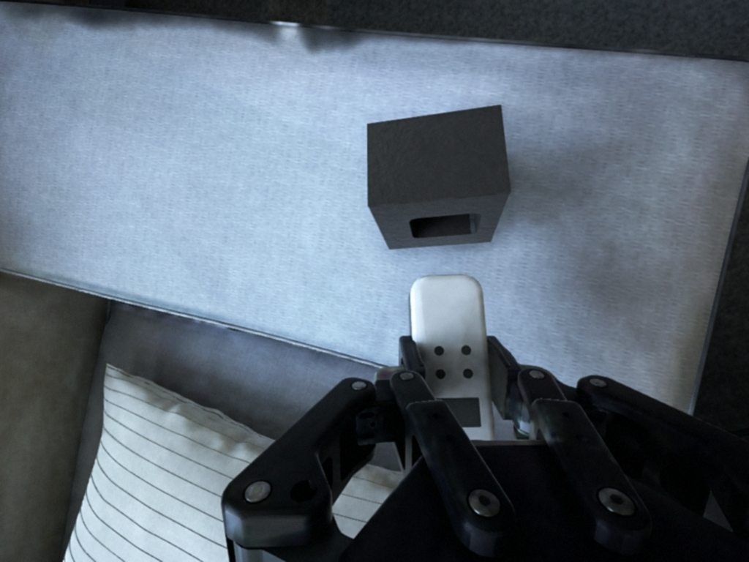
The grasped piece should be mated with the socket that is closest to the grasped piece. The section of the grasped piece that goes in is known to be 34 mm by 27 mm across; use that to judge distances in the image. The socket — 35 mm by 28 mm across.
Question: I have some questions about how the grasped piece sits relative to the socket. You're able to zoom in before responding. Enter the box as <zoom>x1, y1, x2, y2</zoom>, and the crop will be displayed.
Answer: <zoom>280, 170, 610, 500</zoom>
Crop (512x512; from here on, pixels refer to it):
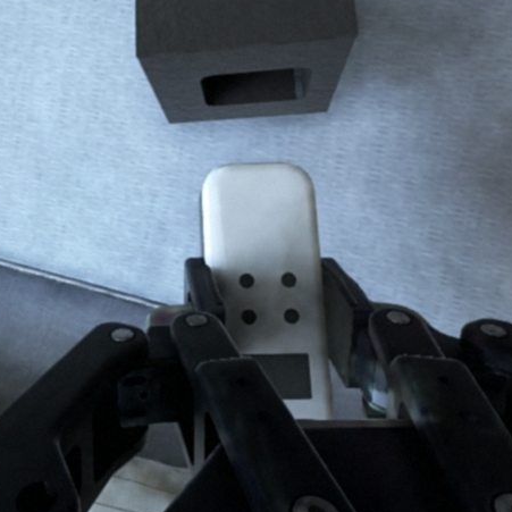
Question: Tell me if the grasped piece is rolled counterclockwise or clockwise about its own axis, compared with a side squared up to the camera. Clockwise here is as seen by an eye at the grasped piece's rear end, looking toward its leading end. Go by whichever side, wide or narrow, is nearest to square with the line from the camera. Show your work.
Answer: Across its leading end, its midline runs from [211, 170] to [290, 168]
Square to the camera, that would run from [211, 172] to [291, 167]
So it's rolled about 11° clockwise
Answer: Clockwise
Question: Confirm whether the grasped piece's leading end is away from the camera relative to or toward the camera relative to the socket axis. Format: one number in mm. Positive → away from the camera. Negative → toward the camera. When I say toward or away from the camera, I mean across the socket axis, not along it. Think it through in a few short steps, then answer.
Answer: Leading end at [251, 169], socket at [255, 88]
Gap along the axis ≈ 27.5 mm
Pushed straight in, it lands at [246, 90]
Its miss has a component of 1.7 px away from the camera
Scale that way ≈ 1.11 px/mm
Offset = 1.7 / 1.11 = 1.5 mm
Answer: 1.5
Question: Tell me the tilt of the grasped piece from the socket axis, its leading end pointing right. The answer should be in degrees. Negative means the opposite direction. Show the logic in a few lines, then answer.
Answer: Leading end at [251, 169]
50 mm back along its center line: [261, 328]
If it were straight, that would be at [260, 328]
The difference has a component of 1.0 px right
At about 3.34 px/mm, that's 1.0 / 3.34 = 0.3 mm
Its rear end leans asin(0.3 / 50) = 0° that way
Answer: 0
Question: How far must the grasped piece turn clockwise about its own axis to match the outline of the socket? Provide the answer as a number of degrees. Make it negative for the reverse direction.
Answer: -10
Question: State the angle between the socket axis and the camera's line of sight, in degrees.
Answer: 68°
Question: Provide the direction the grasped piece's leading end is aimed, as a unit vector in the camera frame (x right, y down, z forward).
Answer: [-0.02, -0.98, 0.22]
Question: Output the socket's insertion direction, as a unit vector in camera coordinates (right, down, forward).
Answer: [-0.01, -0.97, 0.23]
